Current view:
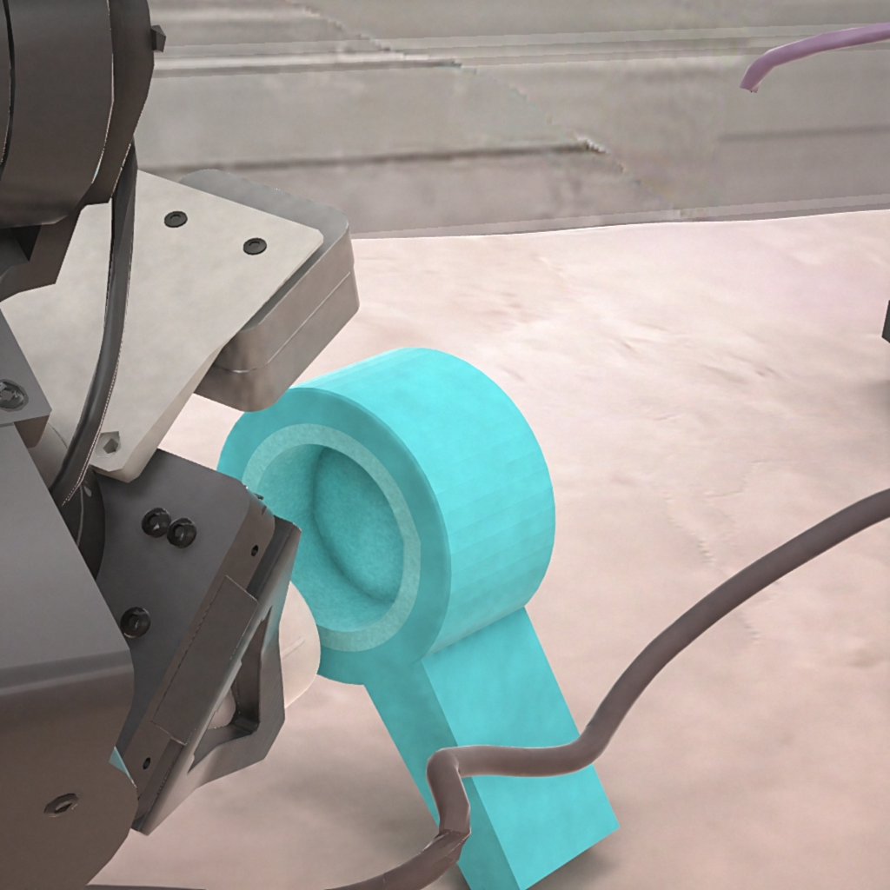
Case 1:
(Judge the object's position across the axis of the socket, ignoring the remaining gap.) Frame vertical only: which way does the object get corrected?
Toward the top
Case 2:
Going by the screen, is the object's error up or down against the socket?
The error is down on the screen.
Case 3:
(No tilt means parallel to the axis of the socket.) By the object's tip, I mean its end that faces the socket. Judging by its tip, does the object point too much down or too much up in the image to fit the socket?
up
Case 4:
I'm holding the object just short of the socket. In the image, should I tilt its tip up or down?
Down
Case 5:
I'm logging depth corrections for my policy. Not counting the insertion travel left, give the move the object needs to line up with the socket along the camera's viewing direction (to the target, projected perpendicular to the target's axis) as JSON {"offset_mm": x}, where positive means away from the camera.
{"offset_mm": -25.3}
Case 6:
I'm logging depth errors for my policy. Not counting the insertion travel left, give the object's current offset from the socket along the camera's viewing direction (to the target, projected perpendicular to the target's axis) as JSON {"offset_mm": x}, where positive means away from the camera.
{"offset_mm": 25.3}
